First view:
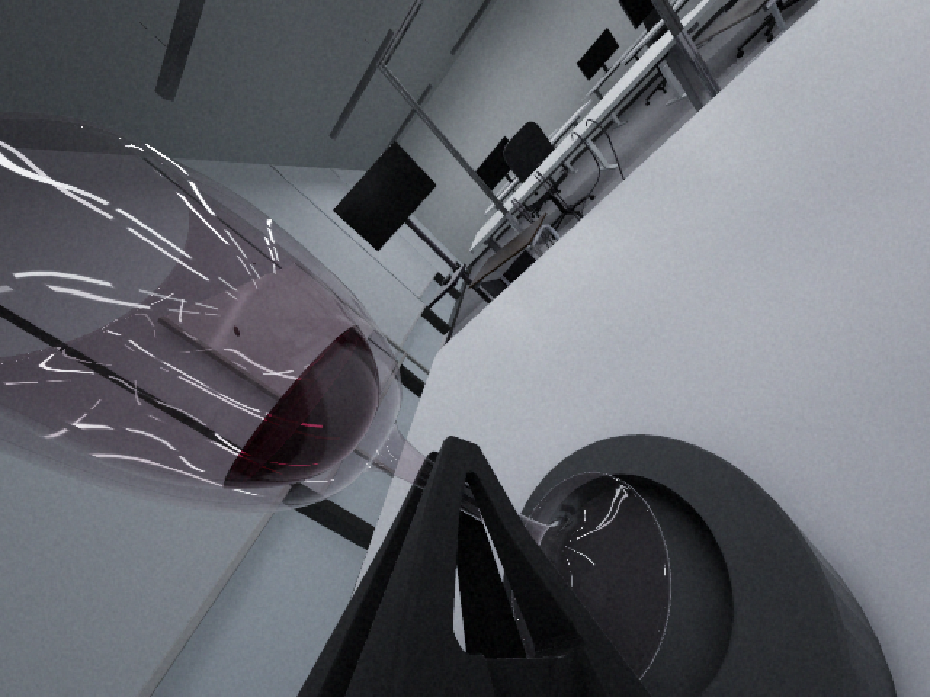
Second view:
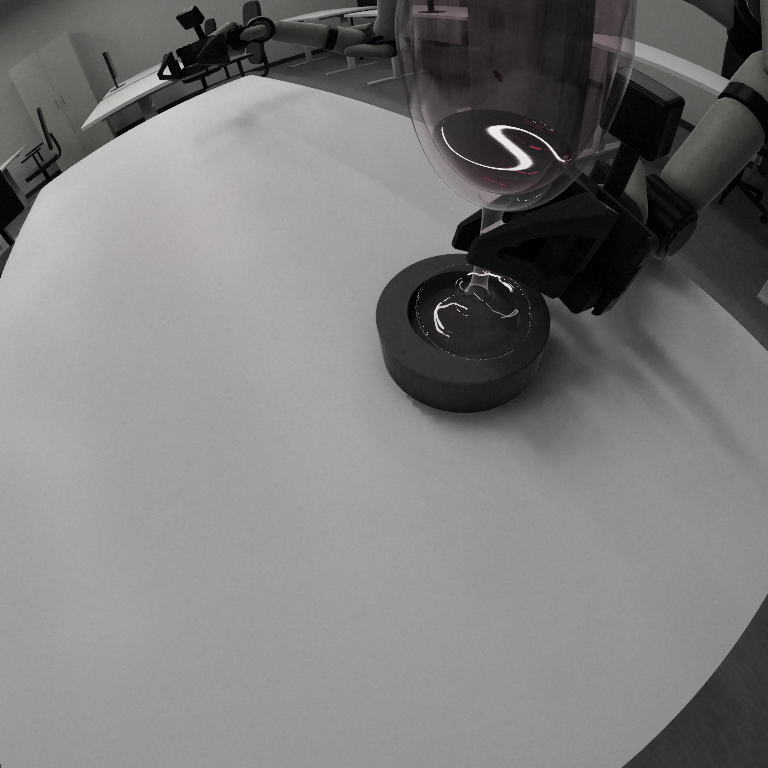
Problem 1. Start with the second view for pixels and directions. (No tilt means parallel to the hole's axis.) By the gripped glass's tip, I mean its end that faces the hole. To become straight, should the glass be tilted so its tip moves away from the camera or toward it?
It should be tilted so its tip moves toward the camera.
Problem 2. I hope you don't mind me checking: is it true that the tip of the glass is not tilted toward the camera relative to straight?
Yes
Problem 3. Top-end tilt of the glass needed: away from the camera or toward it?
The top end needs tilting 6.5° away from the camera.
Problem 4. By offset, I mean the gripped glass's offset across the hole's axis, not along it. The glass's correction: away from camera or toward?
Away from the camera.
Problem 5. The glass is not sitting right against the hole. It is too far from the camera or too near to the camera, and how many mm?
Too near to the camera, by 7 mm.
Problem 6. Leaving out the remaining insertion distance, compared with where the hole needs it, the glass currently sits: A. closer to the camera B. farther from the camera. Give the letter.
A
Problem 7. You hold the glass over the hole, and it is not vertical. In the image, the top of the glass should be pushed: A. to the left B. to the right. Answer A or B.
A
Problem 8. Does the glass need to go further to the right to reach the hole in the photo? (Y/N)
N
